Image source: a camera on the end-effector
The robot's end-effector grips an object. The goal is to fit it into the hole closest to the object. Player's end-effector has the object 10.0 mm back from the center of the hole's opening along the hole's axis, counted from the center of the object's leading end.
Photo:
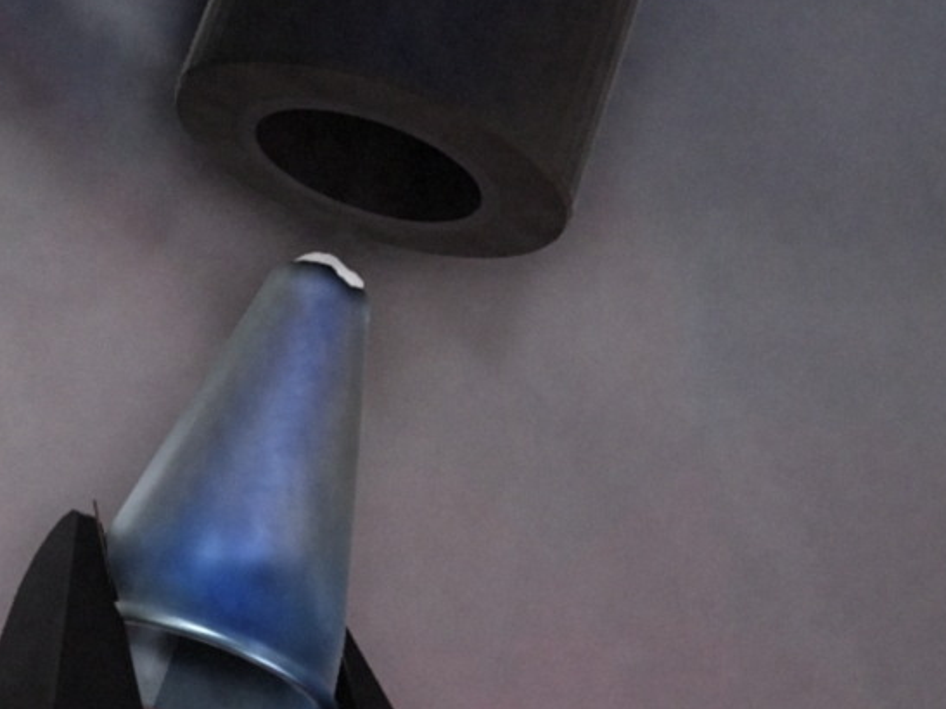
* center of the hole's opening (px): [367, 168]
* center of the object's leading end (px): [328, 267]
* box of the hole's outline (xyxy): [255, 108, 481, 222]
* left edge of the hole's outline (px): [255, 129]
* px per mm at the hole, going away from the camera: 5.1
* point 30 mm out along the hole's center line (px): [231, 554]
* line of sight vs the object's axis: 59.4°
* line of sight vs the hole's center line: 68.4°
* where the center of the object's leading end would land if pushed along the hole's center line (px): [374, 138]
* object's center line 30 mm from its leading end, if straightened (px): [180, 687]

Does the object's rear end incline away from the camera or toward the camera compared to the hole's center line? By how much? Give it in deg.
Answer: toward, 12.5°

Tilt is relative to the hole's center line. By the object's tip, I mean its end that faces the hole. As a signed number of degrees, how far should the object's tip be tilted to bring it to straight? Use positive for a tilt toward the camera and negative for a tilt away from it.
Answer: +12.5°

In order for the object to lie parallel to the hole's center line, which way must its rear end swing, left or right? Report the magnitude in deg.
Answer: left, 0.8°

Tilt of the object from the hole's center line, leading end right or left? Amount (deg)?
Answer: left, 0.8°

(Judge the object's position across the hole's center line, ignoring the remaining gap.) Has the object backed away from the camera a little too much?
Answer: No

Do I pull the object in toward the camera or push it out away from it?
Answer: Push it out away from the camera, 5.8 mm.
